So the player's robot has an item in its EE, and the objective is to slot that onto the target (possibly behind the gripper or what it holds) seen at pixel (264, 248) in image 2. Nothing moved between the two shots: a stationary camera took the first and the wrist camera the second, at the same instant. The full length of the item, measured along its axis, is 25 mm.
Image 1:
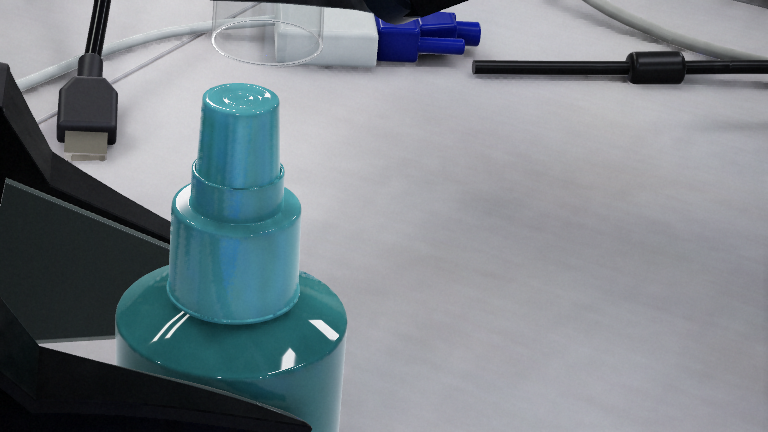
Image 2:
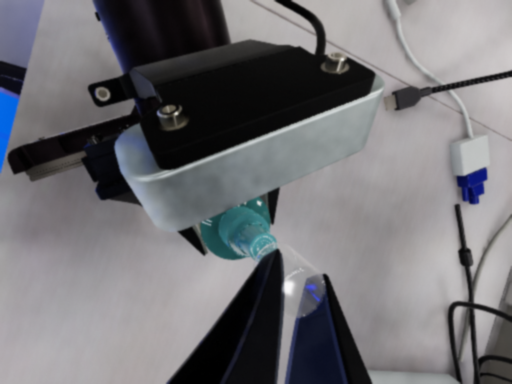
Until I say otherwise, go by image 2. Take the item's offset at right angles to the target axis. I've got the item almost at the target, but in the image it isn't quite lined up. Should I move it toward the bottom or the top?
top

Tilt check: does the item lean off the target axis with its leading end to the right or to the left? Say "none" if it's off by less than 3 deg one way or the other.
none

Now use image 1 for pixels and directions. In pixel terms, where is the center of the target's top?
(241,97)

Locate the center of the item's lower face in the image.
(267,43)

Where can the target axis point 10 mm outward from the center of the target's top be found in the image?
(243,47)

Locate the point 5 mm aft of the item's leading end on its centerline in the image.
(268,18)

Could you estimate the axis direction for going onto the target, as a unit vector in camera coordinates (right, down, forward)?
[-0.08, 0.87, 0.48]

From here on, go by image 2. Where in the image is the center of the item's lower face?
(275,265)

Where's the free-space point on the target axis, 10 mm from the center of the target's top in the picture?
(272,255)

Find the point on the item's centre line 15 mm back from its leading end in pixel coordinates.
(289,280)

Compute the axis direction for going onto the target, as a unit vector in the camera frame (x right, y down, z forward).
[-0.32, -0.12, 0.94]

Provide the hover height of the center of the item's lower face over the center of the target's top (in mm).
11

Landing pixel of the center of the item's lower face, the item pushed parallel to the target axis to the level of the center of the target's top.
(266,256)

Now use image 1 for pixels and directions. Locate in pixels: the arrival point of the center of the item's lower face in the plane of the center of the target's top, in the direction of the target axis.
(264,97)
